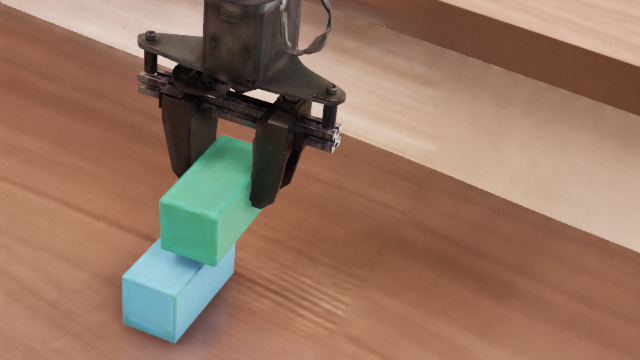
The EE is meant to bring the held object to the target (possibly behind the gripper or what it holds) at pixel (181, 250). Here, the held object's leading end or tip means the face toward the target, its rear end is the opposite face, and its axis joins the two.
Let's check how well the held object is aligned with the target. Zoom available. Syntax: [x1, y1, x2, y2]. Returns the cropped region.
[80, 90, 350, 360]
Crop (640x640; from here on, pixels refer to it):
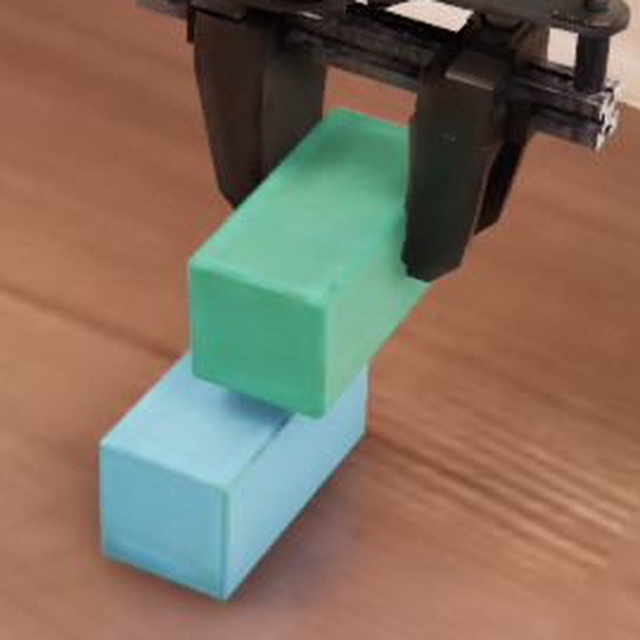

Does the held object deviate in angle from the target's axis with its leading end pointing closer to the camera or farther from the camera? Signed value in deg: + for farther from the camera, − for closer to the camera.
1.8

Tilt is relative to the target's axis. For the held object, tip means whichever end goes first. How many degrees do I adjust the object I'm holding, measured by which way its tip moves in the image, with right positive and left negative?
-1.8°

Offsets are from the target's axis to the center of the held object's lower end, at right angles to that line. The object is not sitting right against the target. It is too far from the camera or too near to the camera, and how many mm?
Too far from the camera, by 12 mm.

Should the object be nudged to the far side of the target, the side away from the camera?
No

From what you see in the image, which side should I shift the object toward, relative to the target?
The left

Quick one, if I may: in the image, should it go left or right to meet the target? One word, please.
left

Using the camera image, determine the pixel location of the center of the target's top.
(239, 381)

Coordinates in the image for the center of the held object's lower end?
(327, 314)

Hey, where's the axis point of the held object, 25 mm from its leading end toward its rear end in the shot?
(328, 213)

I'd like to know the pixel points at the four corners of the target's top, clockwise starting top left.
(249, 281), (374, 324), (228, 491), (94, 442)

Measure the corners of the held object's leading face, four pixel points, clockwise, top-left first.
(333, 214), (458, 254), (321, 424), (187, 378)

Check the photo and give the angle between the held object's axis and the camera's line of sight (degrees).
51.5°

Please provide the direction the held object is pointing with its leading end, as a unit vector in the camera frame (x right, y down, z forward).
[-0.06, 0.81, 0.59]

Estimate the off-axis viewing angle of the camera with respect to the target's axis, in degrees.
51.8°

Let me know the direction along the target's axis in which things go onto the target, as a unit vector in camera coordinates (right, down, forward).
[-0.09, 0.82, 0.56]

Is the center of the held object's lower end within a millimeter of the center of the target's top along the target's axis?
no

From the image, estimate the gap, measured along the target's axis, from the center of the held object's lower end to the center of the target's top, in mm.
9 mm

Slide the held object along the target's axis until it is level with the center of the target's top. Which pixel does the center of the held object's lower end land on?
(325, 348)

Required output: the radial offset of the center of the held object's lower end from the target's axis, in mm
20 mm
